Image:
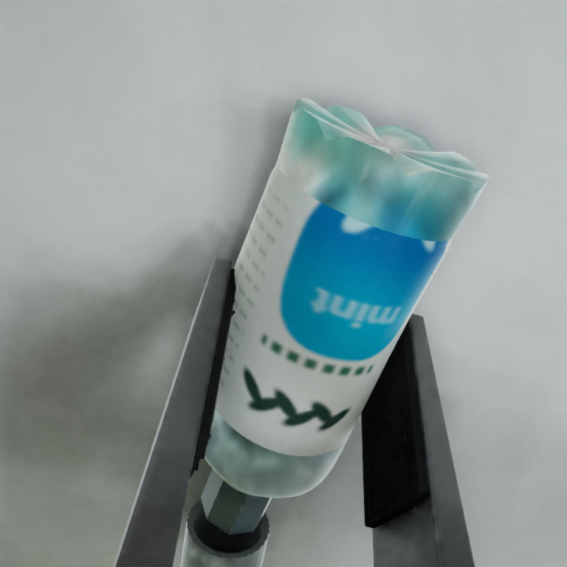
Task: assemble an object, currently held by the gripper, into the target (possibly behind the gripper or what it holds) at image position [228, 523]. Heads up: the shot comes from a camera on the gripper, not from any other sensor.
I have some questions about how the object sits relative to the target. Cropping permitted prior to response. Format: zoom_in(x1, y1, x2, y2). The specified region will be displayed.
zoom_in(90, 217, 440, 567)
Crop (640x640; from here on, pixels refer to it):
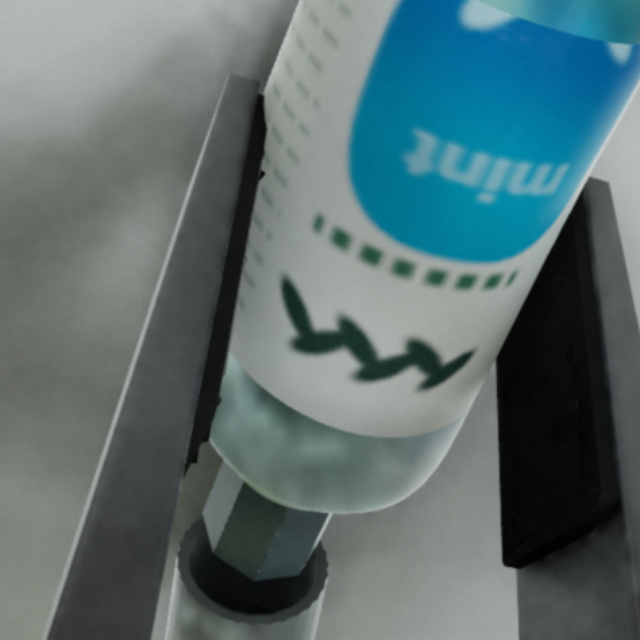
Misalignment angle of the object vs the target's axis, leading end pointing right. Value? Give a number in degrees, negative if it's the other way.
-9
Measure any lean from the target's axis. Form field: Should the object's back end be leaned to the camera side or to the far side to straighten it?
The back end should be leaned 5° to the far side.
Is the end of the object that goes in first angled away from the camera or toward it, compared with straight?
away
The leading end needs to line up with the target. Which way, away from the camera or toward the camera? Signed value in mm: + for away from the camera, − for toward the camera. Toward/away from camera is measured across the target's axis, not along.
-1.9
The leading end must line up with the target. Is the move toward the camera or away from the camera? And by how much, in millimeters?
1.9 mm toward
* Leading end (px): (260, 527)
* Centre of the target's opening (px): (253, 559)
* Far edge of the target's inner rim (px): (262, 511)
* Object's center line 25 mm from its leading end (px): (307, 420)
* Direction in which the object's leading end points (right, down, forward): [-0.33, 0.84, 0.44]
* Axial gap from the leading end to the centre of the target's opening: 5.0 mm
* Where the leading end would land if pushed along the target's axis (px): (256, 550)
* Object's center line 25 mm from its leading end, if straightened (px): (283, 403)
